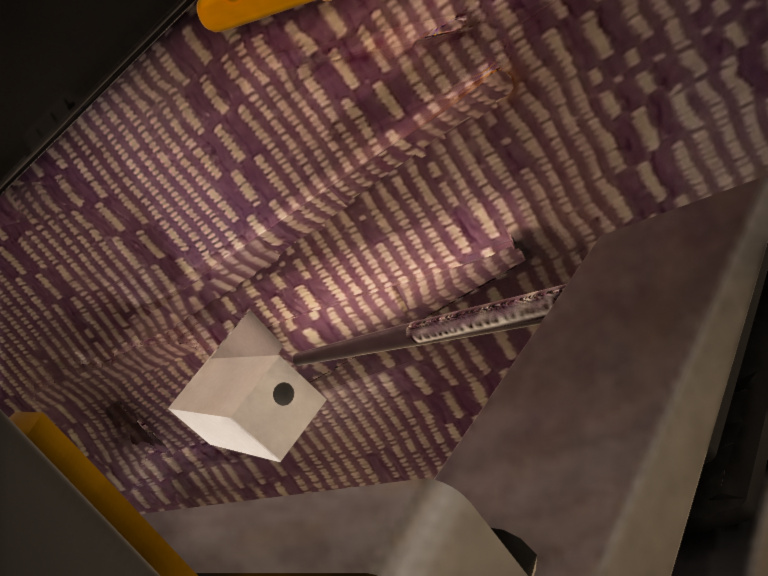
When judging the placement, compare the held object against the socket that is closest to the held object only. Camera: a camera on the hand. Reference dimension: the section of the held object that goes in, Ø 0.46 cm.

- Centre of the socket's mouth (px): (283, 394)
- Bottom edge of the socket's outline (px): (283, 404)
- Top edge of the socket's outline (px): (284, 383)
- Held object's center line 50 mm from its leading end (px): (409, 335)
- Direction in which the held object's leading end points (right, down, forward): [-0.57, 0.18, 0.80]
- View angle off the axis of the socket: 23 degrees
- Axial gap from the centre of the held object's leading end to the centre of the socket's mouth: 1.1 mm
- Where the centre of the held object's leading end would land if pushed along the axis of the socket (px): (294, 359)
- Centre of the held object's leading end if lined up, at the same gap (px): (285, 394)
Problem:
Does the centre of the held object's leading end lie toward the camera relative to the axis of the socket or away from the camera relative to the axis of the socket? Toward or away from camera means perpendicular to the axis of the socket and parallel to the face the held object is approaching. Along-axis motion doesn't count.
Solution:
Away
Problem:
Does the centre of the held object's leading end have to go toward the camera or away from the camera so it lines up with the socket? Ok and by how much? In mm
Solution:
Toward, 2.7 mm
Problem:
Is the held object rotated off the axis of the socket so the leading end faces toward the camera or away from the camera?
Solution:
Toward
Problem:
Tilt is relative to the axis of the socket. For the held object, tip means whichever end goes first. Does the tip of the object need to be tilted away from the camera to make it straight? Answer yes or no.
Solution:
yes
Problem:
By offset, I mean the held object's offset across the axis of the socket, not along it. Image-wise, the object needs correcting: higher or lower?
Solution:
Lower
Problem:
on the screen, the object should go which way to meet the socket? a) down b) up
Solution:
a
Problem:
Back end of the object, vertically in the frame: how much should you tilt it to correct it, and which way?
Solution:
5°, down
